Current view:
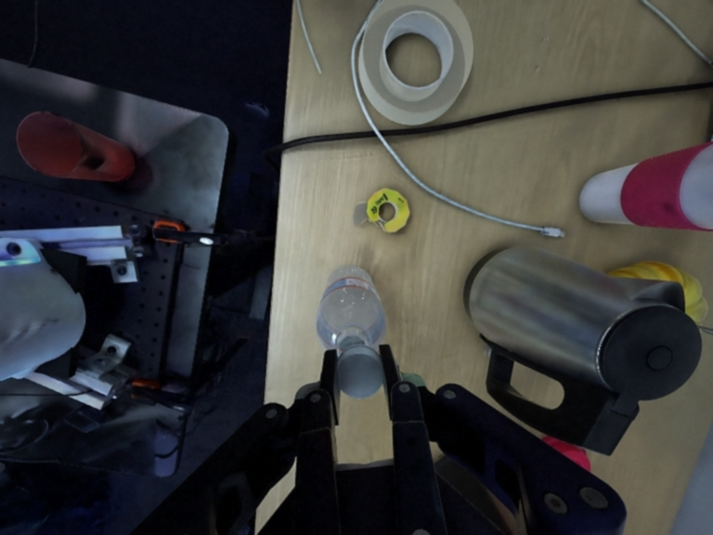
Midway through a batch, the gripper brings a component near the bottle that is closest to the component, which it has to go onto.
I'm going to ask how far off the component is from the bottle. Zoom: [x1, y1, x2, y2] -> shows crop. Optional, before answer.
[310, 290, 410, 390]
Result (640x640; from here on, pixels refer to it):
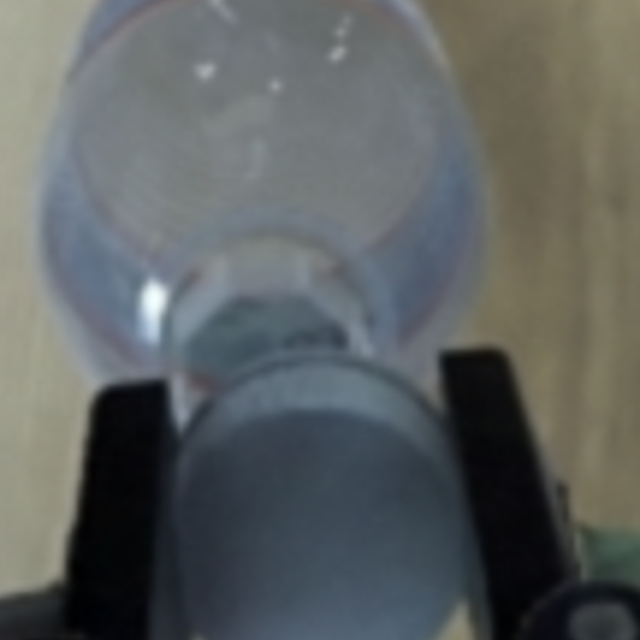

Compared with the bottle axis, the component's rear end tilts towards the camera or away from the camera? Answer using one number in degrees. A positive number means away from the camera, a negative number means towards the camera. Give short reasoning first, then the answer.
If it were straight, the component would be seen about 30° from end-on
It's seen about 25° from end-on
Its rear end leans 30 - 25 = 5° towards the camera, so its leading end points away from the camera
So: -5
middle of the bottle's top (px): [268, 374]
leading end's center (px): [316, 492]
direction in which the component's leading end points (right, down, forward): [-0.01, -0.07, 1.00]
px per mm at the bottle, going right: 8.9
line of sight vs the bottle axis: 27°
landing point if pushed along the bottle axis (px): [305, 367]
